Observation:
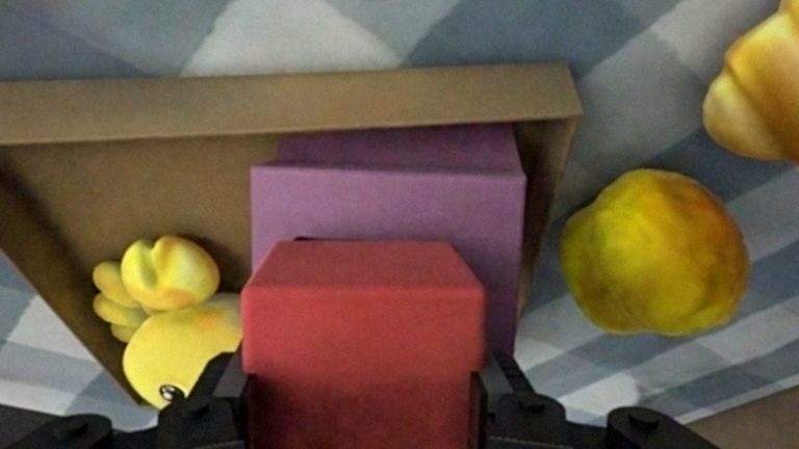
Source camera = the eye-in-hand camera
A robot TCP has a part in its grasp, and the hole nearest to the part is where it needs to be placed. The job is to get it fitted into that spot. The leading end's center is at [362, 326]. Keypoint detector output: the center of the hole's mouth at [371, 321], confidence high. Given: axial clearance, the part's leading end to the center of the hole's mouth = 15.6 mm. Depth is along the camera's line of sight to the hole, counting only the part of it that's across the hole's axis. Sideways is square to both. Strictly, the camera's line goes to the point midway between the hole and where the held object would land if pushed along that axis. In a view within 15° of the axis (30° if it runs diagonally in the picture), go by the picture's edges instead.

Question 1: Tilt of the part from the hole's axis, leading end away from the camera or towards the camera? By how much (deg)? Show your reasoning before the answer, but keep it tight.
Leading end at [362, 326]
50 mm back along its center line: [364, 407]
If it were straight, that would be at [315, 409]
The difference has a component of 22.6 px towards the camera
At about 4.36 px/mm, that's 22.6 / 4.36 = 5.2 mm
Its tail end leans asin(5.2 / 50) = 6° that way, so its leading end points away from the camera
So: 6 degrees away
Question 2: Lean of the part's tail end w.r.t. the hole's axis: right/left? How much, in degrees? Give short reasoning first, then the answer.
Leading end at [362, 326]
50 mm back along its center line: [364, 407]
If it were straight, that would be at [315, 409]
The difference has a component of 41.8 px right
At about 4.84 px/mm, that's 41.8 / 4.84 = 8.6 mm
Its tail end leans asin(8.6 / 50) = 10° that way, so its leading end points left
So: 10 degrees right
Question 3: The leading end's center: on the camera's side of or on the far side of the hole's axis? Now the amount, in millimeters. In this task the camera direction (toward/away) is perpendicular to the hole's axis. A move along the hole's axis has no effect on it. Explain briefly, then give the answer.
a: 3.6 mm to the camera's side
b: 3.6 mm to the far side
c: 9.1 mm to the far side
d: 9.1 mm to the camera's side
Leading end at [362, 326], hole at [371, 321]
Gap along the axis ≈ 15.6 mm
Pushed straight in, it lands at [371, 309]
Its miss has a component of 11.0 px towards the camera
Scale that way ≈ 3.02 px/mm
Offset = 11.0 / 3.02 = 3.6 mm
So: a
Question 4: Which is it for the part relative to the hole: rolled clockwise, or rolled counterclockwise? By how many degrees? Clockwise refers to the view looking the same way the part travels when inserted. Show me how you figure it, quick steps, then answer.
Across its leading end, its midline runs from [274, 326] to [448, 326]
Matched to the hole, that would run from [274, 326] to [448, 326]
So it's rolled about 0°
So: 0 degrees
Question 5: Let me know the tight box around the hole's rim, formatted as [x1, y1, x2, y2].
[292, 235, 457, 405]
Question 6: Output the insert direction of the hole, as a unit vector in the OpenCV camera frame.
[0.13, -0.19, 0.97]
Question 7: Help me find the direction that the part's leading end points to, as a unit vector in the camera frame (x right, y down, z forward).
[-0.07, -0.18, 0.98]
